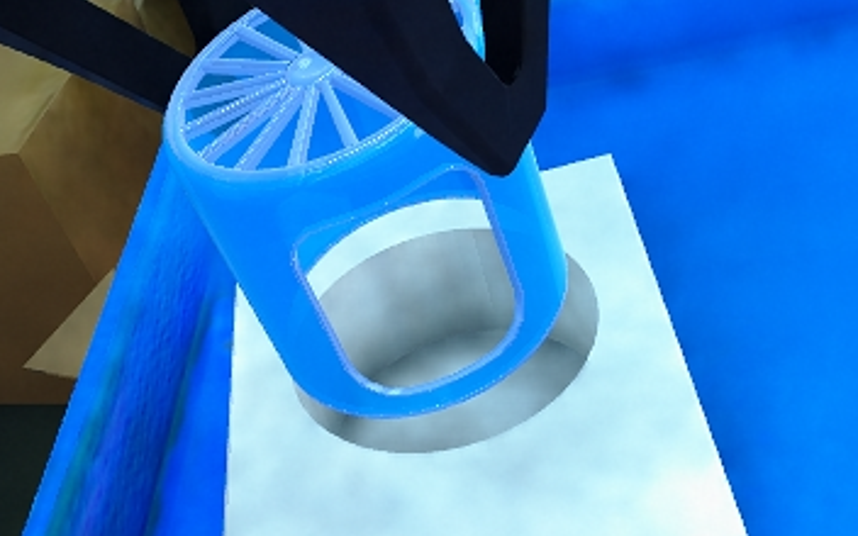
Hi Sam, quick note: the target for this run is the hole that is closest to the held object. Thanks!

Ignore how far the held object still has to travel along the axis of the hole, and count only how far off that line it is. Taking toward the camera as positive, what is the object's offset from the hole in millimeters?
2 mm

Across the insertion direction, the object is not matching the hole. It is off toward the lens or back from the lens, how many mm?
Toward the lens, 2 mm.

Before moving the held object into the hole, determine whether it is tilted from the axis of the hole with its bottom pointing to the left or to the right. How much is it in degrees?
right, 4°

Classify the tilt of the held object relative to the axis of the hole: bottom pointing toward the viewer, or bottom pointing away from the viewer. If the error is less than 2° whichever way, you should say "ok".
away

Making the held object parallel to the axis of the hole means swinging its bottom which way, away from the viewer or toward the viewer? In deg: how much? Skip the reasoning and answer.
toward, 3°
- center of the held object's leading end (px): [417, 298]
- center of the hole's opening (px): [438, 331]
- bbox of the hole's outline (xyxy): [290, 227, 599, 453]
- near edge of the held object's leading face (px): [453, 406]
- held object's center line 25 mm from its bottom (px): [375, 202]
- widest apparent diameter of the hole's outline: 316 px
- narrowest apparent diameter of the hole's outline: 214 px
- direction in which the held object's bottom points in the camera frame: [0.37, 0.62, 0.69]
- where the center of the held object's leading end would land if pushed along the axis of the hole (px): [432, 342]
